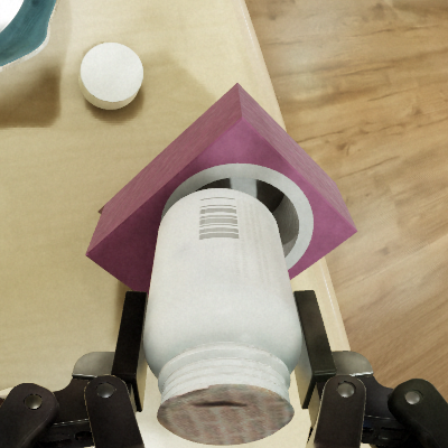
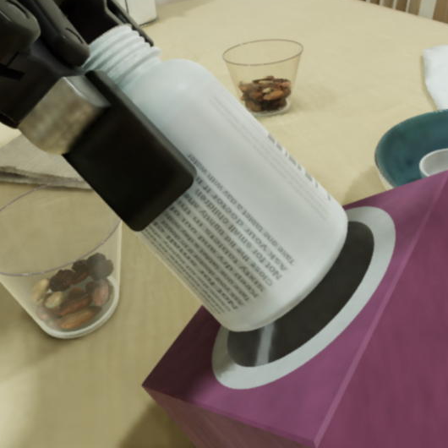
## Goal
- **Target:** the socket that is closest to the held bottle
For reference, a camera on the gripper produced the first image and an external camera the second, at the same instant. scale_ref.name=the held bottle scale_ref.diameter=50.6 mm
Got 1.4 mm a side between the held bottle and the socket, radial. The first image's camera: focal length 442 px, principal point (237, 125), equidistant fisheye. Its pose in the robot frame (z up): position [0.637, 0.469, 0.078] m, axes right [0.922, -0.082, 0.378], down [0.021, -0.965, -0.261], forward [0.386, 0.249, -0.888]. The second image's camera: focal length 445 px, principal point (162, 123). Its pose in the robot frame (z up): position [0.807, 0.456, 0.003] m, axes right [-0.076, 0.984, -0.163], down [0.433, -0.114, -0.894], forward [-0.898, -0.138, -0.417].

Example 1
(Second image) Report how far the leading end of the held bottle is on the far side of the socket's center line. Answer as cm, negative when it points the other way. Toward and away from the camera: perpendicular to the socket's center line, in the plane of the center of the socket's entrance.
0.80
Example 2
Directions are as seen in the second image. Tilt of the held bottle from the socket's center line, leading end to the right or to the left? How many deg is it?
right, 1°
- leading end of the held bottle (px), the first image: (218, 236)
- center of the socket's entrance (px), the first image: (237, 231)
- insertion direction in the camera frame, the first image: [-0.04, -0.38, 0.92]
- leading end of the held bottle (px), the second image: (285, 268)
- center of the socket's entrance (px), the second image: (295, 287)
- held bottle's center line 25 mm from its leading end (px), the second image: (228, 209)
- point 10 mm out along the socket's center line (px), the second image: (271, 261)
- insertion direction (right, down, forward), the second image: [0.69, 0.72, -0.06]
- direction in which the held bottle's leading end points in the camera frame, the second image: [0.70, 0.72, -0.04]
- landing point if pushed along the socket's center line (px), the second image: (291, 275)
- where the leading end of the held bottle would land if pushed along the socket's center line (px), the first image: (218, 232)
